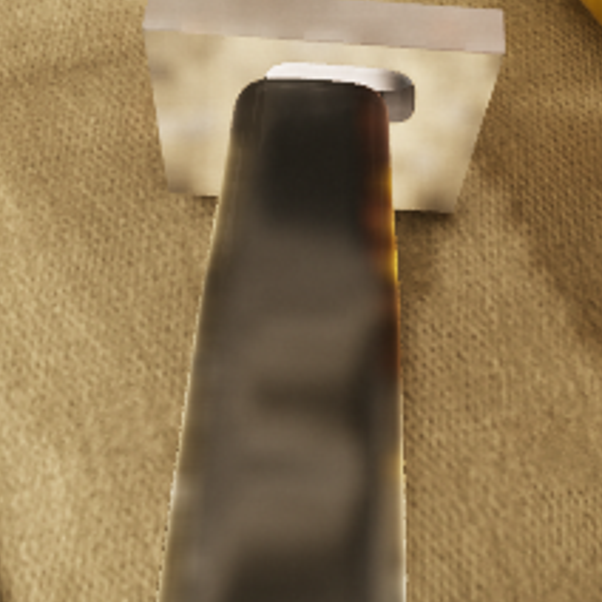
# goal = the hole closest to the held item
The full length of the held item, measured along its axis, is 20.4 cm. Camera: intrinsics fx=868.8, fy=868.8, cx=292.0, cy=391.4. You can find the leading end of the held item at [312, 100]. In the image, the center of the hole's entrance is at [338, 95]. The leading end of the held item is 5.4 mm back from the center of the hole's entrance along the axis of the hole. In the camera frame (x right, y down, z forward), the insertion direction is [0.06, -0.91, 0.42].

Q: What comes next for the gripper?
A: Tilt the held item's tail end 6° farther from the camera, pivoting on its leading end. Shift the held item 7.1 mm right and 3.1 mm farther from the camera. Then slide it straight in.
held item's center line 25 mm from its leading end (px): [308, 166]
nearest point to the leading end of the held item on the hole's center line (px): [337, 110]
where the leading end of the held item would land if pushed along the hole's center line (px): [313, 86]
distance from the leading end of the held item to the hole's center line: 7.7 mm
